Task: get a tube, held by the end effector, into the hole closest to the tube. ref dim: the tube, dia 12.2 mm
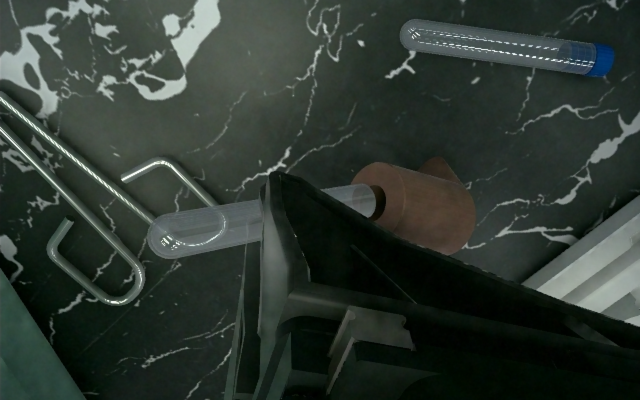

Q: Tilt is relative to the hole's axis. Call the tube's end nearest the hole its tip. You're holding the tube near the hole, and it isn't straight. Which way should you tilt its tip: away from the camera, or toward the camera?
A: toward

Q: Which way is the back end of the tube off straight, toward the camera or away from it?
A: Toward the camera, by 5°.

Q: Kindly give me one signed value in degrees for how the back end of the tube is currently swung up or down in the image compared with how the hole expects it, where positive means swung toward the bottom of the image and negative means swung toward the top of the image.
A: +16°

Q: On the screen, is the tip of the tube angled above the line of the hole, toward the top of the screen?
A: Yes

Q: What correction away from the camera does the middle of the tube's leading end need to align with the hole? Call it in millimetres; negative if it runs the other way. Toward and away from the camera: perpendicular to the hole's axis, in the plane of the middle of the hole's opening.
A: -0.4

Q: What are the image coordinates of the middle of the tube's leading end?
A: (362, 200)

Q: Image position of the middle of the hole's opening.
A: (372, 203)

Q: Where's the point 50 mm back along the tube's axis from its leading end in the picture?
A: (240, 223)

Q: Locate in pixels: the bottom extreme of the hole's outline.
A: (368, 221)

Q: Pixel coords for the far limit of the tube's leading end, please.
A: (350, 198)

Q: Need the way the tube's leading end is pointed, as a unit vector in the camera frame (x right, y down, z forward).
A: [0.75, -0.13, 0.65]

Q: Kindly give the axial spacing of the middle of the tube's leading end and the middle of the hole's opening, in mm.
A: 4.4 mm

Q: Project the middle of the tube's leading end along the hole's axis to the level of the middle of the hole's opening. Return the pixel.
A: (371, 202)

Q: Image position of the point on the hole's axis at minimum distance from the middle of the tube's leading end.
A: (363, 201)

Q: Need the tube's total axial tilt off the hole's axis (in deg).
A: 16°
